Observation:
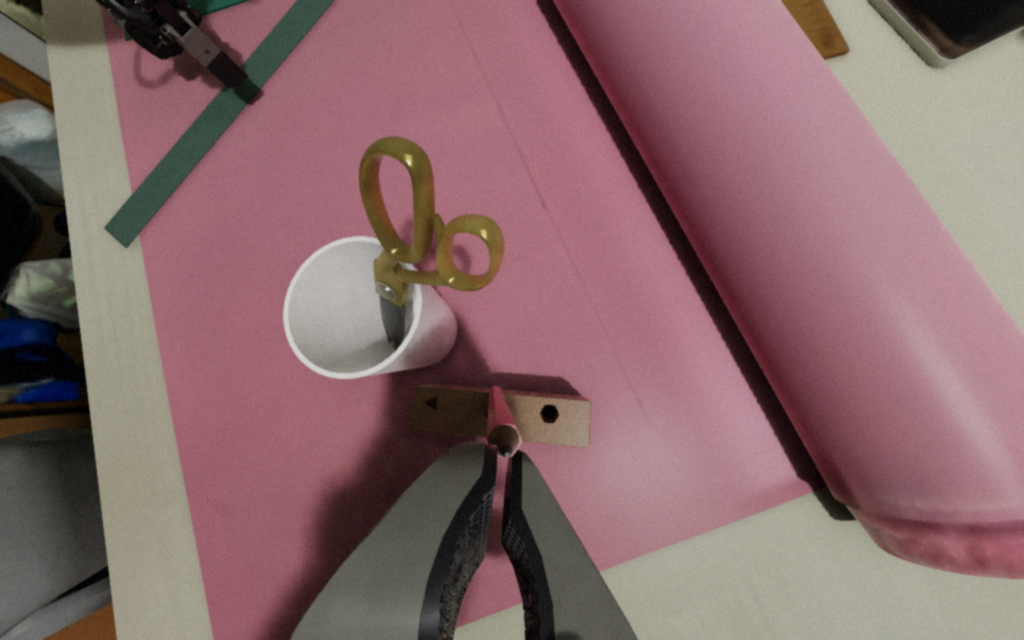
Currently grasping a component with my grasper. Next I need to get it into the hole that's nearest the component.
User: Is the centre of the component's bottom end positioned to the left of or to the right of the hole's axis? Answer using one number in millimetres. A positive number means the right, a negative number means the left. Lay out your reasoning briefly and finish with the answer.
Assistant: Leading end at x=495, y=391, hole at x=489, y=408
Gap along the axis ≈ 3.0 mm
Pushed straight in, it lands at x=496, y=391
Its miss has a component of 6.3 px to the right
Scale that way ≈ 1.43 px/mm
Offset = 6.3 / 1.43 = 4.4 mm
=> 4.4

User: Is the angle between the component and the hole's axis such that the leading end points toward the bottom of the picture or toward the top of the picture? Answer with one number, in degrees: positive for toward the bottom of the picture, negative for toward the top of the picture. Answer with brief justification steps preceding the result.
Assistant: Leading end at x=495, y=391
50 mm back along its center line: x=496, y=399
If it were straight, that would be at x=481, y=396
The difference has a component of 2.8 px toward the bottom of the picture
At about 1.93 px/mm, that's 2.8 / 1.93 = 1.5 mm
Its tail end leans asin(1.5 / 50) = 2° that way, so its leading end points toward the top of the picture
=> -2

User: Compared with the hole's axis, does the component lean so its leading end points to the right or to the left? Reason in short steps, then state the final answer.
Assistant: Leading end at x=495, y=391
50 mm back along its center line: x=496, y=399
If it were straight, that would be at x=481, y=396
The difference has a component of 15.7 px to the right
At about 1.85 px/mm, that's 15.7 / 1.85 = 8.5 mm
Its tail end leans asin(8.5 / 50) = 10° that way, so its leading end points to the left
=> Left

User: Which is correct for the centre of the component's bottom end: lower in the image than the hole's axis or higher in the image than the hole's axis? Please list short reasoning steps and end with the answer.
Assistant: Leading end at x=495, y=391, hole at x=489, y=408
Gap along the axis ≈ 3.0 mm
Pushed straight in, it lands at x=496, y=391
Its miss has a component of 17.1 px toward the top of the picture
Scale that way ≈ 1.48 px/mm
Offset = 17.1 / 1.48 = 11.6 mm
=> Higher

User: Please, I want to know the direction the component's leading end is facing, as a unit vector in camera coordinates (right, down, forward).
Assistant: [-0.07, 0.14, 0.99]

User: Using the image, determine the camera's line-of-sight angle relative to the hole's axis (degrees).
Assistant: 11

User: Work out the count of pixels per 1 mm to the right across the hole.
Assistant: 1.4

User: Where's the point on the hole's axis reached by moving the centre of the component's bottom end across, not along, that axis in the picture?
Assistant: x=488, y=408
